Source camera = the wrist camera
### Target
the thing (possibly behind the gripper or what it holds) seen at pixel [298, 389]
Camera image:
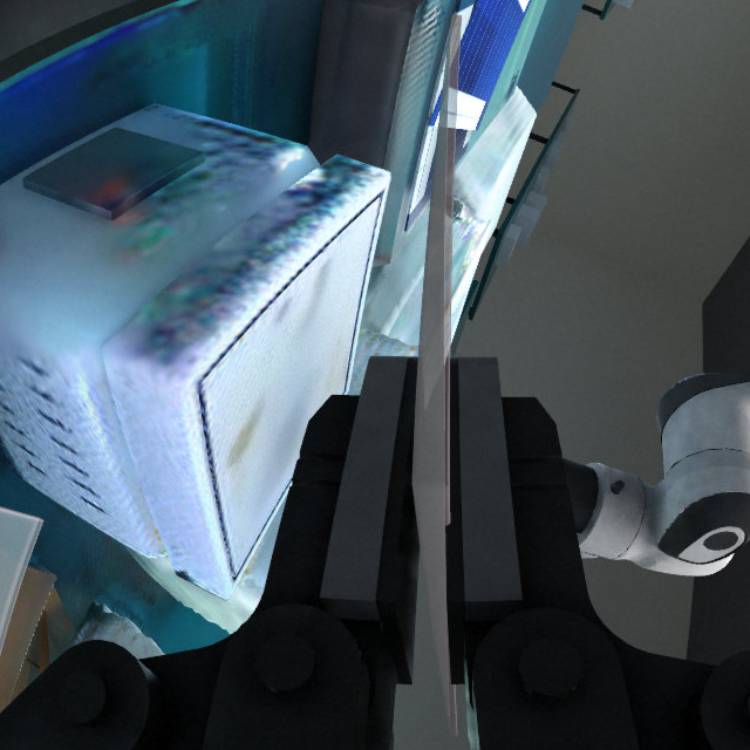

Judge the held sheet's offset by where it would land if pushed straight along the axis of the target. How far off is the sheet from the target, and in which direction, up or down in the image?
3 mm up
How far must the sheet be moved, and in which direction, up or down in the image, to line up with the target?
3 mm down
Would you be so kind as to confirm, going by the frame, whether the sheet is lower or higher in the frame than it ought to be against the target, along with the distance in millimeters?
Higher, 3 mm
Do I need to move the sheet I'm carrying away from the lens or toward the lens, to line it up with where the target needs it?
I need to move it away from the lens.
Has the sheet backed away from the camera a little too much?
No
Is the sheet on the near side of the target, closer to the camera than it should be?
Yes
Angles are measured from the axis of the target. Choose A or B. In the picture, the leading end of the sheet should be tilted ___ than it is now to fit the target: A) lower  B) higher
B
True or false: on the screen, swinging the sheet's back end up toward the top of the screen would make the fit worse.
True
